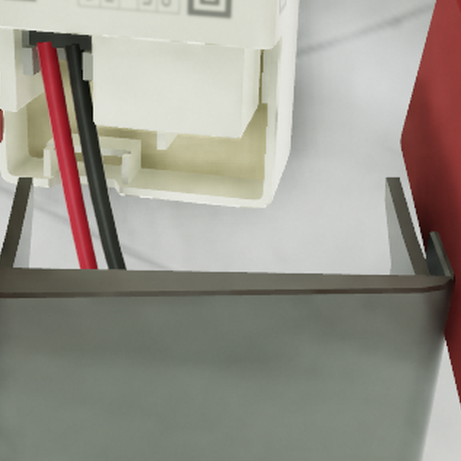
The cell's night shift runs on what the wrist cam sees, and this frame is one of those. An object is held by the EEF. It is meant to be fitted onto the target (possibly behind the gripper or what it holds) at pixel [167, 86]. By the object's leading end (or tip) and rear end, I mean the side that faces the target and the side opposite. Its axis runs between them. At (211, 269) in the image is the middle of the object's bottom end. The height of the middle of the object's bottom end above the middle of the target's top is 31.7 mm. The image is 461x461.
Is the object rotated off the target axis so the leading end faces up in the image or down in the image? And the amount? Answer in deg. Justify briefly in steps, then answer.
Leading end at (211, 269)
10 mm back along its center line: (213, 337)
If it were straight, that would be at (188, 317)
The difference has a component of 20.6 px down in the image
At about 9.79 px/mm, that's 20.6 / 9.79 = 2.1 mm
Its rear end leans asin(2.1 / 10) = 12° that way, so its leading end points up in the image
=> Up, 12°
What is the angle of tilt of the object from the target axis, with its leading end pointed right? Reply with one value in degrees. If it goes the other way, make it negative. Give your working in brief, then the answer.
Leading end at (211, 269)
10 mm back along its center line: (213, 337)
If it were straight, that would be at (188, 317)
The difference has a component of 23.1 px right
At about 10.88 px/mm, that's 23.1 / 10.88 = 2.1 mm
Its rear end leans asin(2.1 / 10) = 12° that way, so its leading end points left
=> -12
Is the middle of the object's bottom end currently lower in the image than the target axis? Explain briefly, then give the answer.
Leading end at (211, 269), target at (167, 86)
Gap along the axis ≈ 31.7 mm
Pushed straight on, it lands at (259, 163)
Its miss has a component of 74.1 px down in the image
Scale that way ≈ 7.38 px/mm
Offset = 74.1 / 7.38 = 10.0 mm
=> Yes
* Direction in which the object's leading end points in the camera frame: [-0.08, -0.53, 0.85]
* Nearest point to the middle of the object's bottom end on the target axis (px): (89, 169)
